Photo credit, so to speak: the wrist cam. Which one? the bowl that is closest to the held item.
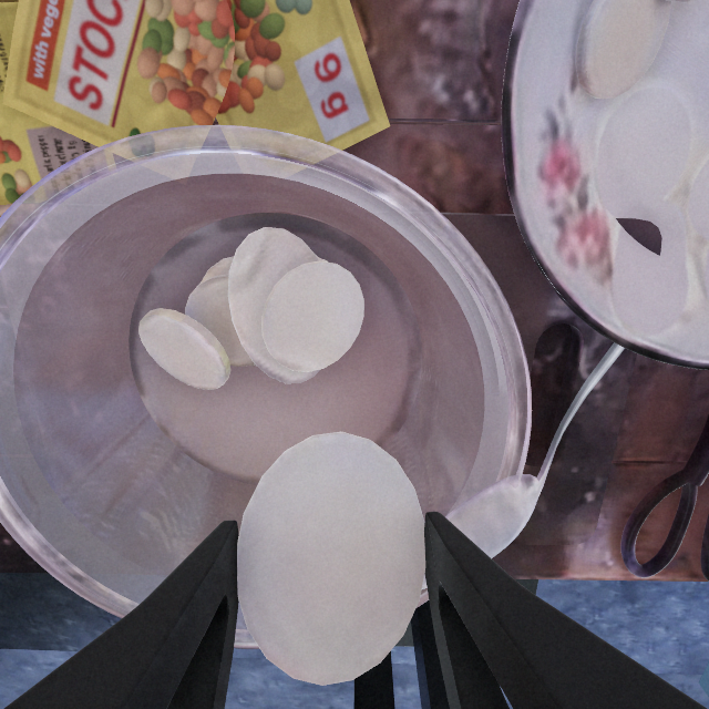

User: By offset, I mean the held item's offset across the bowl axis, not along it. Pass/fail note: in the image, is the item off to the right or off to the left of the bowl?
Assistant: Off to the right
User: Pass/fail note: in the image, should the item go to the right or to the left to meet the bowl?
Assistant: To the left
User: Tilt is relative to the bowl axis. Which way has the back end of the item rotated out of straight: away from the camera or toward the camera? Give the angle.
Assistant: Toward the camera, 27°
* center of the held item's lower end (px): [332, 549]
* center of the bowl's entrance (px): [243, 442]
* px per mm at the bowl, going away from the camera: 2.8
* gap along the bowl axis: 41.9 mm
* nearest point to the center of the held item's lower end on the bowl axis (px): [202, 538]
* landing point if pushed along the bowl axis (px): [338, 451]
